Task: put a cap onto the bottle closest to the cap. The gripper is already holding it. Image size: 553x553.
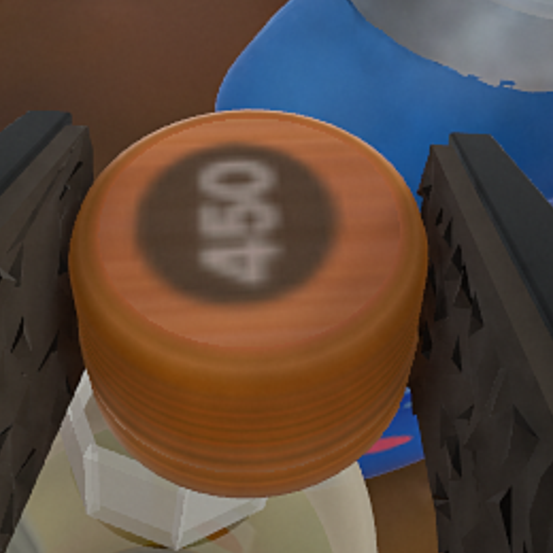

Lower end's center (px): (251, 341)
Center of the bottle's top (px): (186, 363)
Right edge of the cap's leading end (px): (409, 355)
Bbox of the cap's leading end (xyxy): [90, 221, 409, 500]
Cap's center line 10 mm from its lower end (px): (251, 280)
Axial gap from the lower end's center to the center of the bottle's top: 5.1 mm
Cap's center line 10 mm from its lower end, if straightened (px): (264, 286)
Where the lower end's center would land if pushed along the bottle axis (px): (246, 366)
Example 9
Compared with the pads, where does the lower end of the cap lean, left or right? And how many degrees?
1 deg right
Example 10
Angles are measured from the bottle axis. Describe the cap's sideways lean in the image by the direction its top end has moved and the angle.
Left, 7°
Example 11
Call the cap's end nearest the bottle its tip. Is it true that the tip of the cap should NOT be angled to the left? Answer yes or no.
no
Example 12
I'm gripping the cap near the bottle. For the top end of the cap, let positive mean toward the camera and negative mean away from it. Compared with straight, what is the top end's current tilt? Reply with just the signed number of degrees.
-2
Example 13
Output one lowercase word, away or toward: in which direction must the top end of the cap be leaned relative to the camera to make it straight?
toward
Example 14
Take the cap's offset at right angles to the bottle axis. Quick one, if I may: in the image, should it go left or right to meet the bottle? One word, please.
left
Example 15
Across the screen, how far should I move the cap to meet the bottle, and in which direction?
6.2 mm to the left
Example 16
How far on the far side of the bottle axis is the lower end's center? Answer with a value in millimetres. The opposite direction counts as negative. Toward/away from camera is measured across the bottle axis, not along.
+0.7
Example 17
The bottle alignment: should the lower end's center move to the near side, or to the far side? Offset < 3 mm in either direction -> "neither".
neither
